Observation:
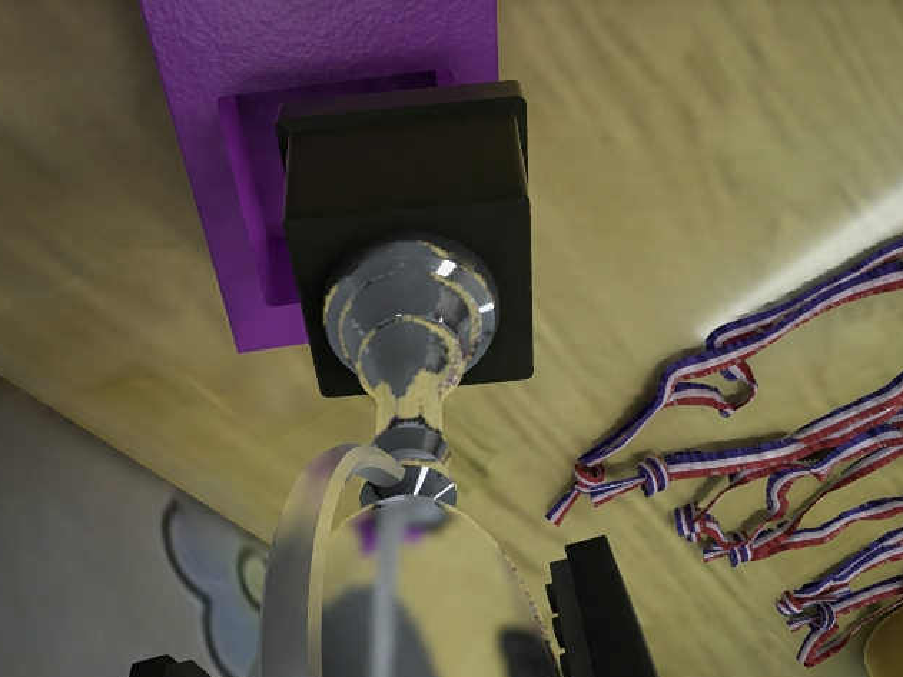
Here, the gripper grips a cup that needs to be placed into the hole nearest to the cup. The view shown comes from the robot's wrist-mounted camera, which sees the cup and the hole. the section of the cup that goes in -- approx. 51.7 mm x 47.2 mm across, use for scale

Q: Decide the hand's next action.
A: Swing the cup's tail end 5° right, pivoting on its leading end. Shift the cup 13 mm left and 10 mm away from the camera. Then slide it straight in.
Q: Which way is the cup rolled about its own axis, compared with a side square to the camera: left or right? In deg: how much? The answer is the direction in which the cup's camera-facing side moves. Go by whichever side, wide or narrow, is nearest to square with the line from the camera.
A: Left, 3°
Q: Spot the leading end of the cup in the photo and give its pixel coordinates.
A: [412, 207]
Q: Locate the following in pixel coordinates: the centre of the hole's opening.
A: [352, 196]
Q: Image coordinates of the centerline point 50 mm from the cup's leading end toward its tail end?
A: [420, 360]
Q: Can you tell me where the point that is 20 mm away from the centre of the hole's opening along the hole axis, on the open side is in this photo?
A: [358, 239]
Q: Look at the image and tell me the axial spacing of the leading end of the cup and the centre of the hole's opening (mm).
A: 28 mm
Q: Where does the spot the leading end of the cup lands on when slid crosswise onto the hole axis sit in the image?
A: [360, 257]
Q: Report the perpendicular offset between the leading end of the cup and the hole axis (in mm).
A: 16 mm
